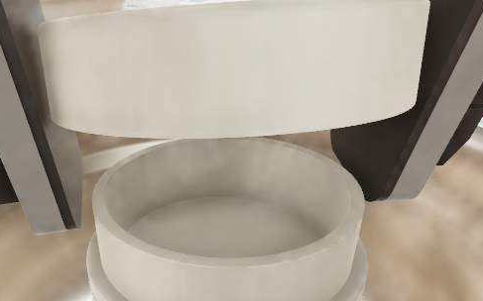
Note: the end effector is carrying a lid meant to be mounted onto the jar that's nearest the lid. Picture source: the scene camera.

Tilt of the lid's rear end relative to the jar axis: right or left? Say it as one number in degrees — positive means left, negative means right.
2

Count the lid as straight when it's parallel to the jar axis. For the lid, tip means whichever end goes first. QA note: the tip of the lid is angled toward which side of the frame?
Right

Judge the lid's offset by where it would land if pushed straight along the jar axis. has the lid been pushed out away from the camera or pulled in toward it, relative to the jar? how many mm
pushed out away from the camera, 1.8 mm

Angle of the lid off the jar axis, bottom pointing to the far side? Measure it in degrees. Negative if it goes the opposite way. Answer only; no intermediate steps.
-11

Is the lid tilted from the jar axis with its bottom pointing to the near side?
yes
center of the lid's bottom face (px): (225, 103)
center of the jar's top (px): (224, 185)
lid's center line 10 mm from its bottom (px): (224, 30)
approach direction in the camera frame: [0.04, 0.82, 0.56]
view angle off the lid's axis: 82 deg
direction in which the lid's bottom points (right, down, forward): [0.06, 0.92, 0.40]
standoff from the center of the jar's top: 12.9 mm
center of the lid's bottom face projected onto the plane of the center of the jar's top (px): (223, 180)
